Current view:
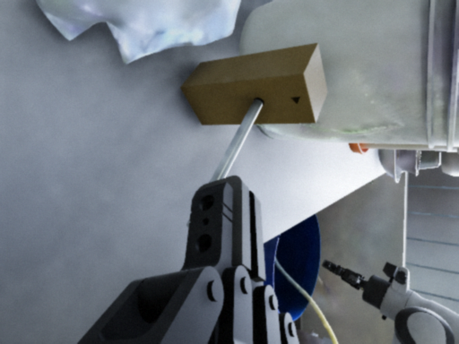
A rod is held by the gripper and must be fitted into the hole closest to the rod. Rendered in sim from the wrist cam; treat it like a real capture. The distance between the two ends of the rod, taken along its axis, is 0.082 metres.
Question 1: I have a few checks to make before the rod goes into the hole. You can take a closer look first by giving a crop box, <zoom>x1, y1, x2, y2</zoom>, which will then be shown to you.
<zoom>200, 70, 300, 170</zoom>
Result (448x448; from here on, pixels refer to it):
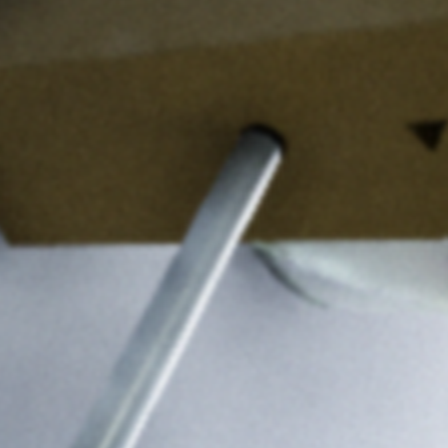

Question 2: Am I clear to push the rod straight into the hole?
Yes. It's lined up and straight, so slide it straight in.

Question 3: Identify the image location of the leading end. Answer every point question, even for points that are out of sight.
(258, 149)

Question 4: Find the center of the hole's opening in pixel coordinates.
(262, 143)

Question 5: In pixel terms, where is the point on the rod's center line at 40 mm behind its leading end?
(136, 380)

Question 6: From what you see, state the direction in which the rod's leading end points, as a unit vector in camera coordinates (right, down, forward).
[0.39, -0.76, 0.52]

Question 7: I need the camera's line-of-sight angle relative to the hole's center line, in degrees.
45°

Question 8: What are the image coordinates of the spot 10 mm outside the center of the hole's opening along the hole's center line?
(234, 194)

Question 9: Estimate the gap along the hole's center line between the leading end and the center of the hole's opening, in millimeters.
1.0 mm

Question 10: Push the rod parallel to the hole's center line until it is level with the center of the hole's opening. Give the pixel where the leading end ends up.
(260, 145)

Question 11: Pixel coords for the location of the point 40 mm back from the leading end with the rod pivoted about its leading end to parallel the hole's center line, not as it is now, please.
(130, 378)

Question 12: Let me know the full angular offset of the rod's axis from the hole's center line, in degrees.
1°
